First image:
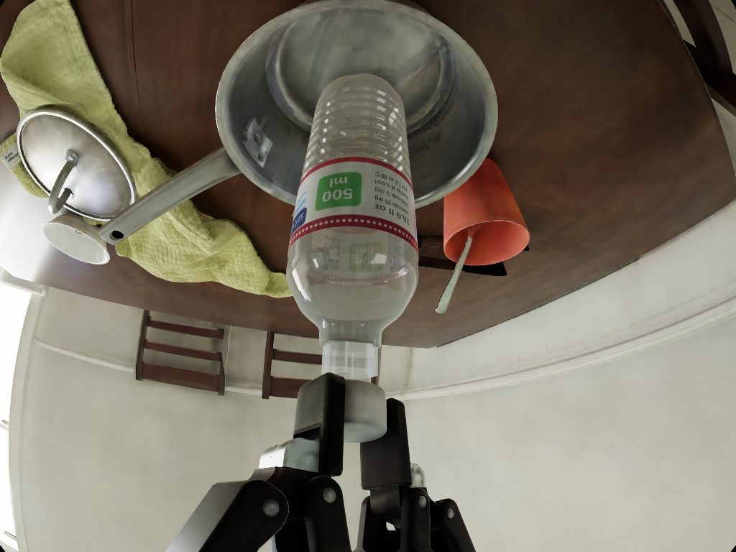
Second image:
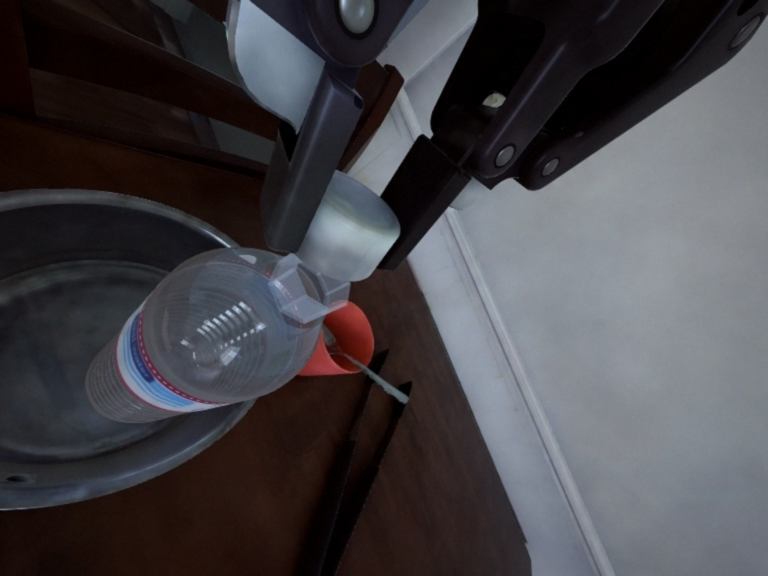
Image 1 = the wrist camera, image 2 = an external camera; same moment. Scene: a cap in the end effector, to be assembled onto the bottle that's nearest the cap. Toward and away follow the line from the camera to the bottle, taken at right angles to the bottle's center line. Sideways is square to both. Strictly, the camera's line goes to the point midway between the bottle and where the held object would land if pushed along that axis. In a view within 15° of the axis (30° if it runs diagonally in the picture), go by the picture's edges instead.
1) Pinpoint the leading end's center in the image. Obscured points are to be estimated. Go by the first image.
(349, 395)
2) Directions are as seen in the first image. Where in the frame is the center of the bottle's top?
(349, 375)
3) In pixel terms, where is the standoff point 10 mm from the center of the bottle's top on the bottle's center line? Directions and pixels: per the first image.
(348, 397)
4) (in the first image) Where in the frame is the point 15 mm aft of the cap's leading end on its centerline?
(348, 429)
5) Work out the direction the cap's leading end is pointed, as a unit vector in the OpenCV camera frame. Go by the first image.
[-0.01, -0.69, 0.72]
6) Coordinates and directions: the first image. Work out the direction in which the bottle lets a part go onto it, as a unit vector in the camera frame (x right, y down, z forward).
[0.01, -0.91, 0.42]
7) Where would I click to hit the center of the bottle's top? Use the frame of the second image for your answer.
(324, 277)
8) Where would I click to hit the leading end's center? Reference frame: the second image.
(331, 244)
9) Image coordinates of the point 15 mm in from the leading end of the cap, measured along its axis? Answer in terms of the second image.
(355, 204)
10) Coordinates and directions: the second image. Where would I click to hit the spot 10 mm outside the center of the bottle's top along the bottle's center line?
(346, 265)
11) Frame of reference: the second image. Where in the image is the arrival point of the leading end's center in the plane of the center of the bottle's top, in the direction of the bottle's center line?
(312, 257)
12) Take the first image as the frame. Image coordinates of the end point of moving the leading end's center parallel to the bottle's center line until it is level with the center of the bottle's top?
(349, 373)
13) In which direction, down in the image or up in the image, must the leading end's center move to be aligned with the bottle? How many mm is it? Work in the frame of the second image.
Down, 8 mm
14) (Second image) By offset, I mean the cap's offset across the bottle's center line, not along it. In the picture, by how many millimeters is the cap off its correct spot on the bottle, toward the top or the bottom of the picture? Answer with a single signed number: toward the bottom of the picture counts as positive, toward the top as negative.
-8 mm
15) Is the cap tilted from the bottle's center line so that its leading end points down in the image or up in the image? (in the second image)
Down
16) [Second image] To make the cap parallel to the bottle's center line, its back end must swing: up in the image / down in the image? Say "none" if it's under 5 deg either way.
Down
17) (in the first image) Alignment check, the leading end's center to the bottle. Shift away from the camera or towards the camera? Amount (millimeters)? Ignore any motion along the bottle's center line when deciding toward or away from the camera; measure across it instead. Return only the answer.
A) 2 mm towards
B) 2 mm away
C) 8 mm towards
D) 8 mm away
D
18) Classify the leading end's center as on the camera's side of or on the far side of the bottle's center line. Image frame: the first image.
Camera's side
